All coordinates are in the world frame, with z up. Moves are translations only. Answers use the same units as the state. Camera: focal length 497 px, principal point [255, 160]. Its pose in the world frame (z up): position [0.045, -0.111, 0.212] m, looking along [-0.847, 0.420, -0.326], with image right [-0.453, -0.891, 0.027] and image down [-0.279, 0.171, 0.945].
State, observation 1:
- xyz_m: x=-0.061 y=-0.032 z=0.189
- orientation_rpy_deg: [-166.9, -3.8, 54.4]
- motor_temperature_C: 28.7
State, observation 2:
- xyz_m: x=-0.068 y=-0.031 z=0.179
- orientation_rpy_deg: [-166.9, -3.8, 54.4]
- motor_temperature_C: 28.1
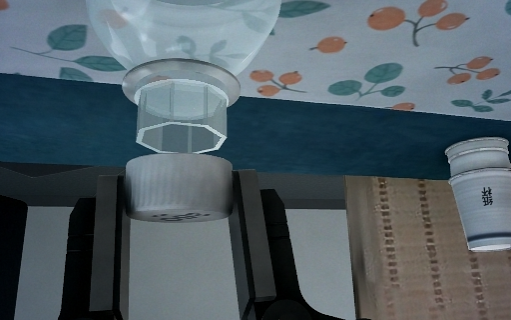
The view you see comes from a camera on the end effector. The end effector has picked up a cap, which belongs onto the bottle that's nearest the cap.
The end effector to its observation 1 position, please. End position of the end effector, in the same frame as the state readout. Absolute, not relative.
x=-0.061 y=-0.032 z=0.189
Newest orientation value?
[-166.9, -3.8, 54.4]
